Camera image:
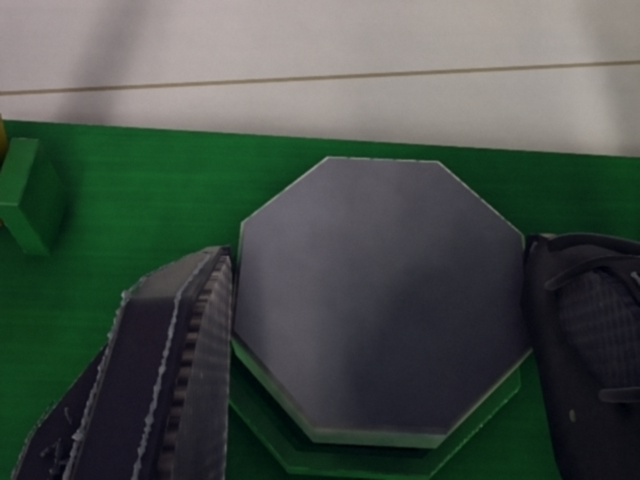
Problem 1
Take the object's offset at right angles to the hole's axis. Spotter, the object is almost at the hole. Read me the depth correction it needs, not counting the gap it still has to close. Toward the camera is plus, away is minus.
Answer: -2.3 mm
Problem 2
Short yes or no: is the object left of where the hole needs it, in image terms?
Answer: No
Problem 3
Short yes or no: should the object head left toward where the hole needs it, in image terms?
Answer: Yes
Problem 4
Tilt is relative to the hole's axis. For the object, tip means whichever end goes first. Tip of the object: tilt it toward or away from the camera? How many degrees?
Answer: Toward, 3.6°
